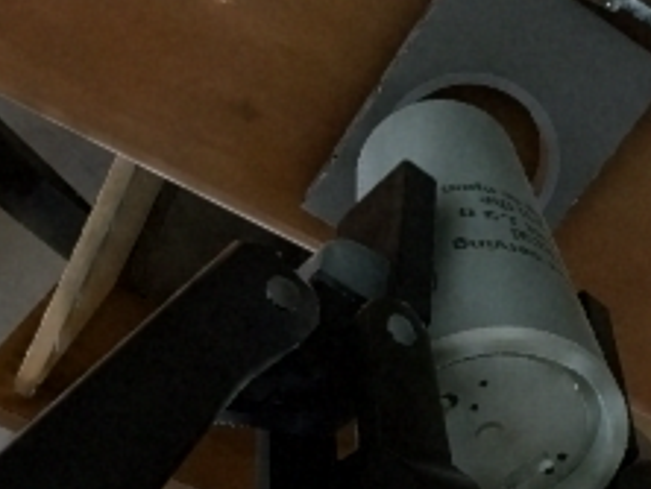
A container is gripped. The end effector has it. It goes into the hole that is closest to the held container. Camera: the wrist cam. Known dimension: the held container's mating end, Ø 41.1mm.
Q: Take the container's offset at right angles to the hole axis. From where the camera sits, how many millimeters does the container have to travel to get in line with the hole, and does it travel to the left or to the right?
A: 8 mm, to the right

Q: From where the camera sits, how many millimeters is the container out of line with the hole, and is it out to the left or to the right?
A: 8 mm, to the left

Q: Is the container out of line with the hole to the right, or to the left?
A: left

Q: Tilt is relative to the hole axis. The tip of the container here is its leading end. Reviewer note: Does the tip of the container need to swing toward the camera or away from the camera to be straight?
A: The tip needs to swing 9° away from the camera.

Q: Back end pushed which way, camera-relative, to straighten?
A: Toward the camera.

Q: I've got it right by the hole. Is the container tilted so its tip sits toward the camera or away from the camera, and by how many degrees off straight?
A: Tip toward the camera, 9°

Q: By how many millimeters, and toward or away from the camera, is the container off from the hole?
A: 5 mm toward the camera.
